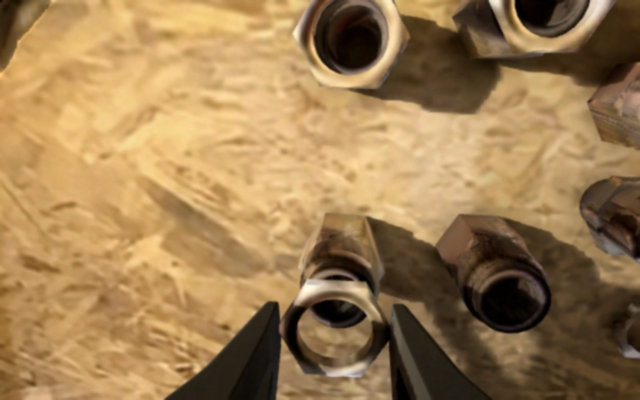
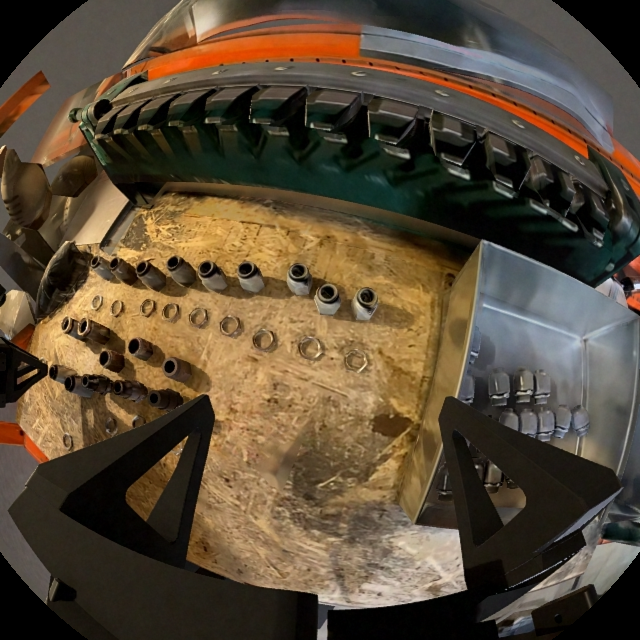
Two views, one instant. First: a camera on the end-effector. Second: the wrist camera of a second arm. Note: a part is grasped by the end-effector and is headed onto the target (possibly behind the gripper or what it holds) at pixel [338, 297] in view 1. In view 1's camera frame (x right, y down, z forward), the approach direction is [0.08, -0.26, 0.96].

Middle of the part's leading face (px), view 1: (334, 325)
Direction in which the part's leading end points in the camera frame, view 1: [0.05, -0.26, 0.97]
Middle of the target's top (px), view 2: (52, 371)
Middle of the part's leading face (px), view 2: (43, 367)
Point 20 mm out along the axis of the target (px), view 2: (42, 368)
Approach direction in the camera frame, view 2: [0.02, 0.33, 0.94]
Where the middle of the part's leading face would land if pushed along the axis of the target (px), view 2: (52, 370)
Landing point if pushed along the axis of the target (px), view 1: (338, 291)

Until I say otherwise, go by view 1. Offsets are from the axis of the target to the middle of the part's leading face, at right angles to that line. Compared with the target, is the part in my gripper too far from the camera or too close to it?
It's too close to the camera.
